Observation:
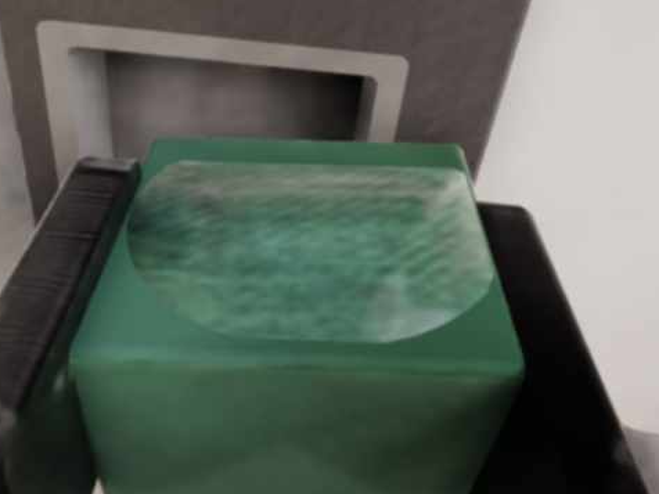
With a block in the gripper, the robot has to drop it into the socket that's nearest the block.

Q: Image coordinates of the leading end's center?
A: (303, 240)

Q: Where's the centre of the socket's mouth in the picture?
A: (219, 176)

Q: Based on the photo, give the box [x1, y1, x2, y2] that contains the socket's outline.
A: [65, 45, 379, 281]

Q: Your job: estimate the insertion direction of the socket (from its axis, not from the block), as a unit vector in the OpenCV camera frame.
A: [0.04, -0.61, 0.79]

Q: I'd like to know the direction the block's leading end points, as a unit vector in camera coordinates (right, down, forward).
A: [0.05, -0.62, 0.78]

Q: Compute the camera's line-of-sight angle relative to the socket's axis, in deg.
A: 32°

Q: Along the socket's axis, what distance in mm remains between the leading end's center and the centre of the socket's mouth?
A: 15.6 mm

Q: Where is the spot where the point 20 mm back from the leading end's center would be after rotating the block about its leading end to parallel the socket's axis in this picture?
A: (299, 349)

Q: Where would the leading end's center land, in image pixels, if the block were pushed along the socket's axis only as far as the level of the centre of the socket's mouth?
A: (306, 179)

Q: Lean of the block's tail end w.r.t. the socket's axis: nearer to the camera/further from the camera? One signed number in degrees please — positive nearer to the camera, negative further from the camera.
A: -1

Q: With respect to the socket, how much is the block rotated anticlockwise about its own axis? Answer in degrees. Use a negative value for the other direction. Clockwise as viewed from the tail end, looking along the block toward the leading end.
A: 5

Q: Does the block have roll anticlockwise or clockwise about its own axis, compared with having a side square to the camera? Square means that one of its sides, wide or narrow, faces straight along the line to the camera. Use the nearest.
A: Anticlockwise

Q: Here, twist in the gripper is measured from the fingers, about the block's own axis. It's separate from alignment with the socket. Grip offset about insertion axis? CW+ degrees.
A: -5°

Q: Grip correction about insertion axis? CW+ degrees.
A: +5°

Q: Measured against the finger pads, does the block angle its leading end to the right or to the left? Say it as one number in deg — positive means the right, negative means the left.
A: 0

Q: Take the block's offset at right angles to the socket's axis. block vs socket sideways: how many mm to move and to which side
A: 13.0 mm, left

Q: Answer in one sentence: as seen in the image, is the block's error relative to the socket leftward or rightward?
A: Its error is rightward.
